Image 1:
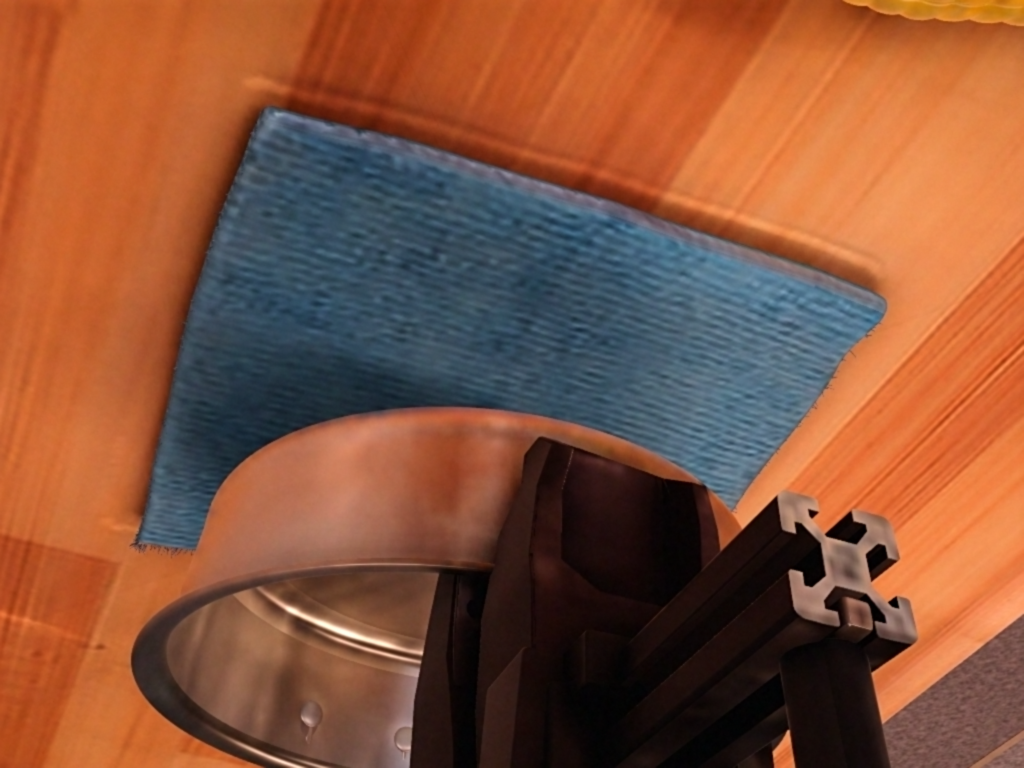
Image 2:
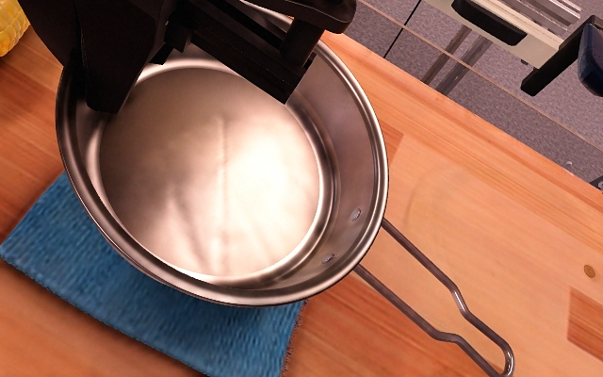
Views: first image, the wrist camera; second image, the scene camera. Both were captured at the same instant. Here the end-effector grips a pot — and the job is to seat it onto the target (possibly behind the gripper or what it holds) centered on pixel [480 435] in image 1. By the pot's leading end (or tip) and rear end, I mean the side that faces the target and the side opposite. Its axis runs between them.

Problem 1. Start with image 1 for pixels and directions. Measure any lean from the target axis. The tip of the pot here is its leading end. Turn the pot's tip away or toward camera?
away
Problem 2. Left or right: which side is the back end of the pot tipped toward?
Left
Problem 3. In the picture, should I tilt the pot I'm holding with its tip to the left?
Yes
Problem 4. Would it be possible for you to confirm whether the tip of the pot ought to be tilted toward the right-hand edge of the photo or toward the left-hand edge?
It ought to be tilted toward the left-hand edge.
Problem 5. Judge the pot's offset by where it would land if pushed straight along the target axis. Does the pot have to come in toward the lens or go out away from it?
in
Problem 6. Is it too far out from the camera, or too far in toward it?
Too far out from the camera, 1.1 mm.
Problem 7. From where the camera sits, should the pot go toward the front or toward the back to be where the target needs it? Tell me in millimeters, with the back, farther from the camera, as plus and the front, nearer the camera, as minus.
-1.1 mm
